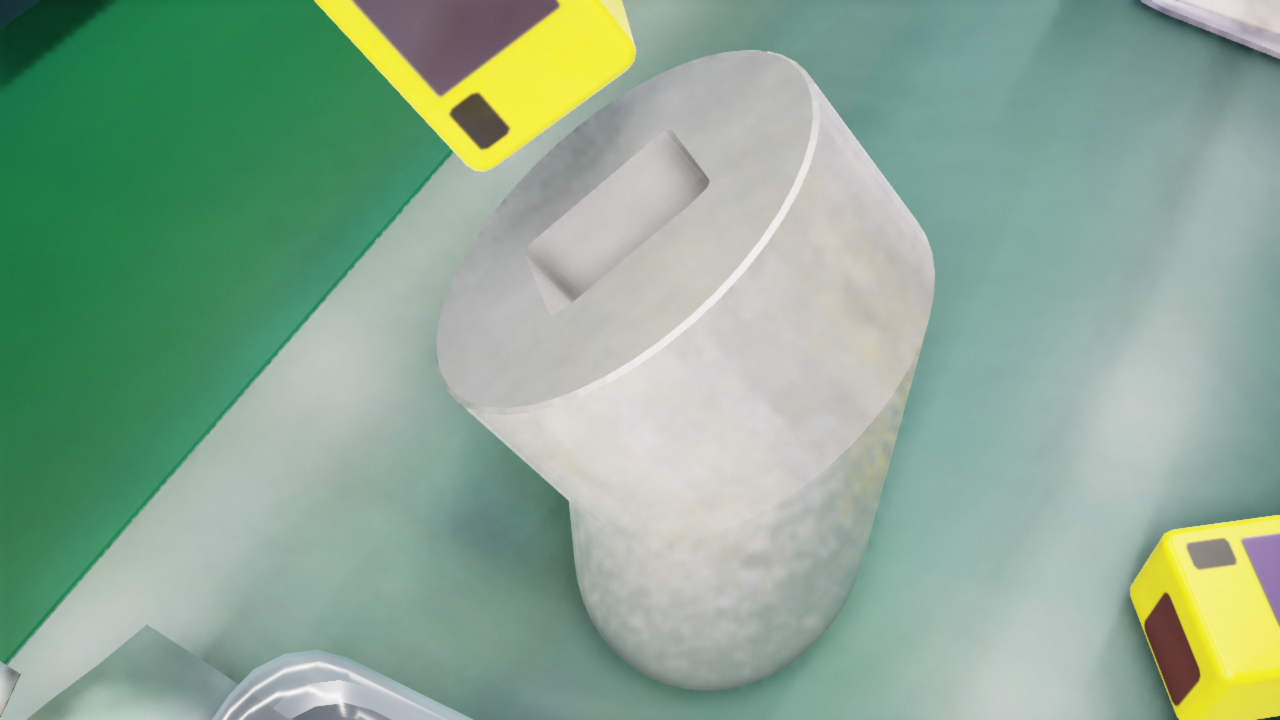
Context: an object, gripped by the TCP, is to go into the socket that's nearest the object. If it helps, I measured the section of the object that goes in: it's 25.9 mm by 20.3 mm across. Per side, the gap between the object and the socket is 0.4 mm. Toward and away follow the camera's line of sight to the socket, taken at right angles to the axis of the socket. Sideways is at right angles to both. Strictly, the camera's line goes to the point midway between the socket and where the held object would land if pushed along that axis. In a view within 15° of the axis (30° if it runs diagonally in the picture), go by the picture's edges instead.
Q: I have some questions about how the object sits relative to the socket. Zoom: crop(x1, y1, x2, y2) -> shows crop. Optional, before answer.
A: crop(410, 0, 850, 440)
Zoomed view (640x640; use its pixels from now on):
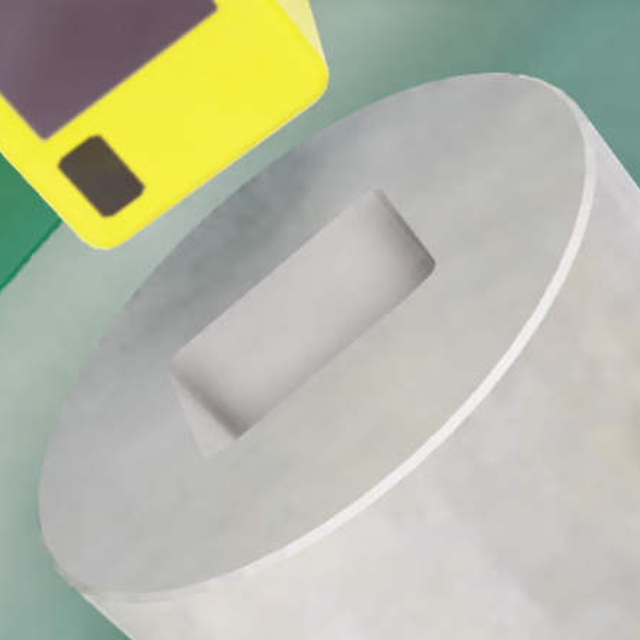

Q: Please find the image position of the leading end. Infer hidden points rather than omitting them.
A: [211, 131]

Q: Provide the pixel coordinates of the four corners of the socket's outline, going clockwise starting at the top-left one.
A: [164, 363], [376, 183], [441, 269], [206, 464]

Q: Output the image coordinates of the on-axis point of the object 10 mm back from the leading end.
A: [140, 46]

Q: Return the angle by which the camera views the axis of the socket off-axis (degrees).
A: 63°

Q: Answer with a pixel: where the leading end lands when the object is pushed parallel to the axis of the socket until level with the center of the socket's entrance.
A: [330, 265]

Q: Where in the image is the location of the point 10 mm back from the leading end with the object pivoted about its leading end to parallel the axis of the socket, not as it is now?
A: [138, 48]

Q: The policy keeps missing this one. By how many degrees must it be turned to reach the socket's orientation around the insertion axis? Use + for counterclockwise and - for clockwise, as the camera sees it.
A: 9°

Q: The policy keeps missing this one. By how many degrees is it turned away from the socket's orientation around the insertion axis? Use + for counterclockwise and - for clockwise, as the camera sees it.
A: -9°

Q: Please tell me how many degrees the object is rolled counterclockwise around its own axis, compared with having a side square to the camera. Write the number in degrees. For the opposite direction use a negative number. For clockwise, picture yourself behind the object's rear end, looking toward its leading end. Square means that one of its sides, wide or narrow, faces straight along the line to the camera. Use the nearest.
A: -12

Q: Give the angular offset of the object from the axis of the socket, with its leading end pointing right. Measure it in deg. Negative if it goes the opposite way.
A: -1

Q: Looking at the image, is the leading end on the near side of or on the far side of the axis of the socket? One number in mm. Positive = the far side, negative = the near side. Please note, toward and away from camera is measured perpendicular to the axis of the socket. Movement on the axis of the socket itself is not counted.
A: 3.1

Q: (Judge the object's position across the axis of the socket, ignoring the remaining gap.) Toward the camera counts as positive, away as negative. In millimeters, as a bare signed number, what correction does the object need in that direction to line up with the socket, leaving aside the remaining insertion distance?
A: 3.1

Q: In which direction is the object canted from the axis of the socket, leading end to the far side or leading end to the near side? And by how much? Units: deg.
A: Near side, 1°

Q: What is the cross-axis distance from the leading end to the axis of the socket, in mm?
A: 6.5 mm
